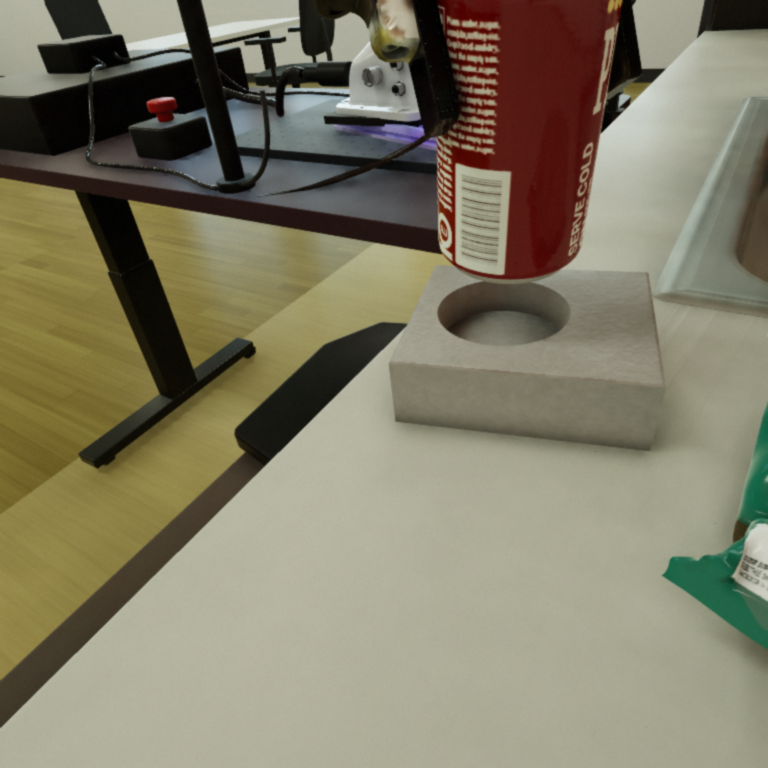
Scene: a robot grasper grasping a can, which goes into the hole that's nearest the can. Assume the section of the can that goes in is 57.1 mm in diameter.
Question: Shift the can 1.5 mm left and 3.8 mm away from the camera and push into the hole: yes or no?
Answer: No. Tilt the can's tail end 5° away from the camera, pivoting on its lower end. Then make that move, and push it straight in.
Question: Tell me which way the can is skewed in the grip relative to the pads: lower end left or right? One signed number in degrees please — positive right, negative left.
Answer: -2
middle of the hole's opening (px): [502, 309]
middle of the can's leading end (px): [507, 253]
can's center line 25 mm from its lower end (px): [511, 195]
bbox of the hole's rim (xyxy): [437, 279, 570, 345]
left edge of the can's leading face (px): [448, 252]
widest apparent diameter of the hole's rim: 133 px
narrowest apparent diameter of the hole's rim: 66 px
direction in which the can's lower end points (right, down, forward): [0.08, 0.74, 0.67]
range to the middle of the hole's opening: 26.3 cm
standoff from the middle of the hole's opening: 29.0 mm
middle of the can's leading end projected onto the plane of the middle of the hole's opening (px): [505, 314]
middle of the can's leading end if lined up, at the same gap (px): [504, 249]
